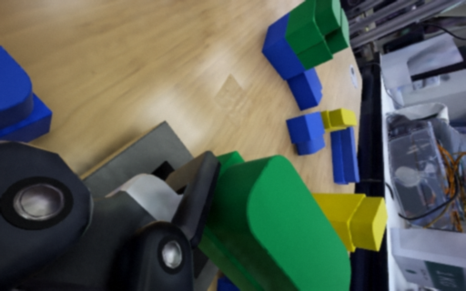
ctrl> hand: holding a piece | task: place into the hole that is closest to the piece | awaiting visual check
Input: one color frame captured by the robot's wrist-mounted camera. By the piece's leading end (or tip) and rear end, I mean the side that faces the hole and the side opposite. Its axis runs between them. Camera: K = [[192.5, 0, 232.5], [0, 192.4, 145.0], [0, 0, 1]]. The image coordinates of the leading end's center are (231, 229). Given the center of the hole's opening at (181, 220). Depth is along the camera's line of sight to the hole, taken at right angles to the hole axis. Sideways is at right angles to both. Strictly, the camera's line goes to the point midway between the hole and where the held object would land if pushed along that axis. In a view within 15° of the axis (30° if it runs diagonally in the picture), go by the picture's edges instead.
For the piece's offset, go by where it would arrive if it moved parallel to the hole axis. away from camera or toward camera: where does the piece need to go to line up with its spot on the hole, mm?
toward camera, 5.5 mm

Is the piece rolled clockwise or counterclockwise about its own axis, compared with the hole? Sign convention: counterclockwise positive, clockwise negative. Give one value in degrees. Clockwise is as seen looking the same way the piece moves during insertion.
-0.4

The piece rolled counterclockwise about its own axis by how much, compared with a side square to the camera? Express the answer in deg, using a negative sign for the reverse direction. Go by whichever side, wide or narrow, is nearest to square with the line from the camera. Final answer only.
-30.7

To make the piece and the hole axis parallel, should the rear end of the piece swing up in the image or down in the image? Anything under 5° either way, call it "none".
none

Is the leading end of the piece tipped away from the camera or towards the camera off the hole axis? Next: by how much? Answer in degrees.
4.6° away
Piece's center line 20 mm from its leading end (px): (264, 234)
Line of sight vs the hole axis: 31.1°
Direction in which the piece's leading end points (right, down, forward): [-0.65, 0.22, 0.73]
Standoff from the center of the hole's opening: 36.4 mm
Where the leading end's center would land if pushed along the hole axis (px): (189, 220)
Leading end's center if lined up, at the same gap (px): (222, 229)
